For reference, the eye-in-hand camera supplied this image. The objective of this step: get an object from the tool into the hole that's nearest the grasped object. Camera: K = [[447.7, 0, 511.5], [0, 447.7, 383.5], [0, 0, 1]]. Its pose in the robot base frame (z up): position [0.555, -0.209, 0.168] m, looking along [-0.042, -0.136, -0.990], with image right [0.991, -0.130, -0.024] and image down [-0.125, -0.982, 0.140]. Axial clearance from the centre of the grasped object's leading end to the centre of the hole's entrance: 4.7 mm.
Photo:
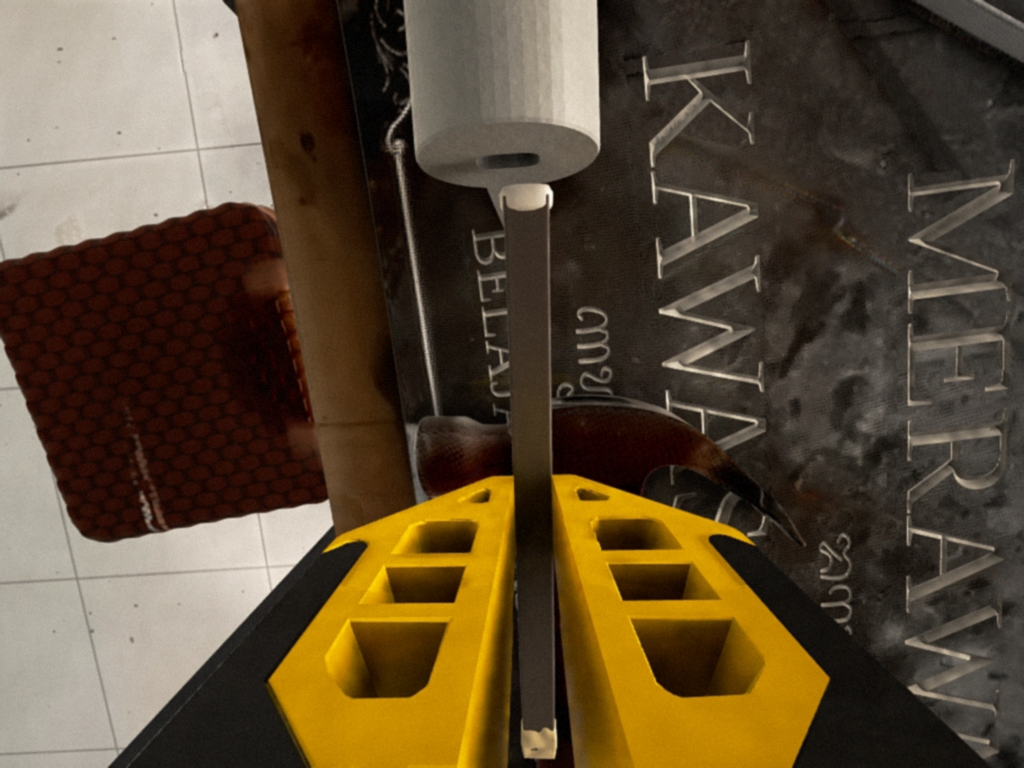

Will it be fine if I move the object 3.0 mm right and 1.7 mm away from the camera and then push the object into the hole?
Not yet. That move goes the wrong way. Swing the object's back end 6.1° toward the camera, pivoting on its leading end. Move the object 3.0 mm left and 1.7 mm away from the camera. Then guide it straight in.

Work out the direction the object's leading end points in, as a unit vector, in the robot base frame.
[0.10, 0.99, 0.11]

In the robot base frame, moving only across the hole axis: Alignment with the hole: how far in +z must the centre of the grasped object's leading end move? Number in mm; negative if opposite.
-1.7

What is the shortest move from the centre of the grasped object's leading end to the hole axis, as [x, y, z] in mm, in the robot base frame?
[-2.9, 0.2, -1.7]
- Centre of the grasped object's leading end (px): (525, 185)
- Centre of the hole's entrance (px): (507, 161)
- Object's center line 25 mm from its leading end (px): (529, 326)
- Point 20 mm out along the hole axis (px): (513, 275)
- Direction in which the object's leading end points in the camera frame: [-0.03, -0.97, -0.24]
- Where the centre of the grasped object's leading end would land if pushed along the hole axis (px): (524, 156)
